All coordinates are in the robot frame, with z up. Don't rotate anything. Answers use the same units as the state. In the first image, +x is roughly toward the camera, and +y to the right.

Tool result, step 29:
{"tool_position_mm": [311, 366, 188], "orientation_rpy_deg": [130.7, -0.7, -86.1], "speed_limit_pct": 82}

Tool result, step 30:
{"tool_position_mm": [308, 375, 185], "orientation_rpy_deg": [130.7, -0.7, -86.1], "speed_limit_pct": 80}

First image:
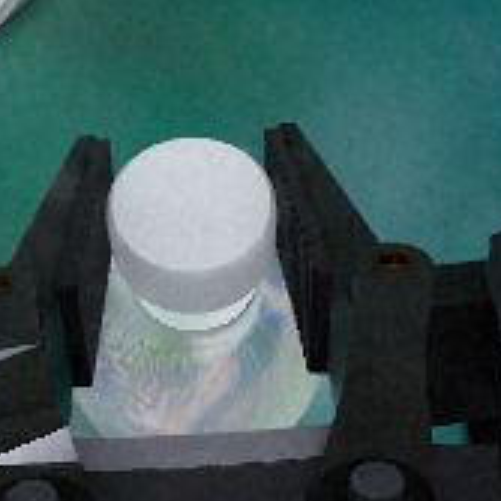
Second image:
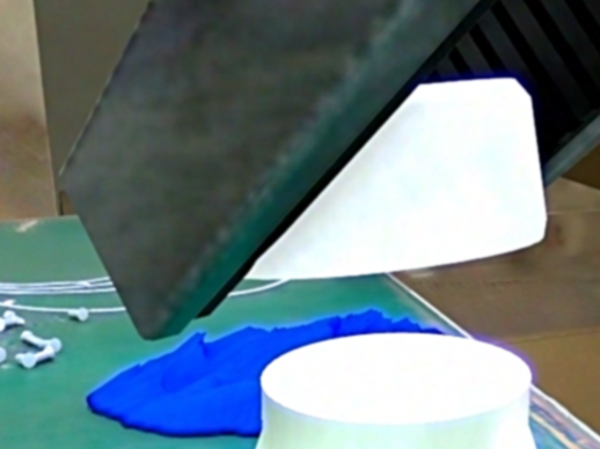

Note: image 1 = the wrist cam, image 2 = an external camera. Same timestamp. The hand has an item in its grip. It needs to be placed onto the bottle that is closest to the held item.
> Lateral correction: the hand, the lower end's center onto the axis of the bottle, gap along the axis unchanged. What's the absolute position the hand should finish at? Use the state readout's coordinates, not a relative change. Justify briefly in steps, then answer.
Now at [308, 375, 185]
Move by [2, 0, 0]
x: 308 + 2 = 310
y: 375 + 0 = 375
z: 185 + 0 = 185
Final answer: [310, 375, 185]
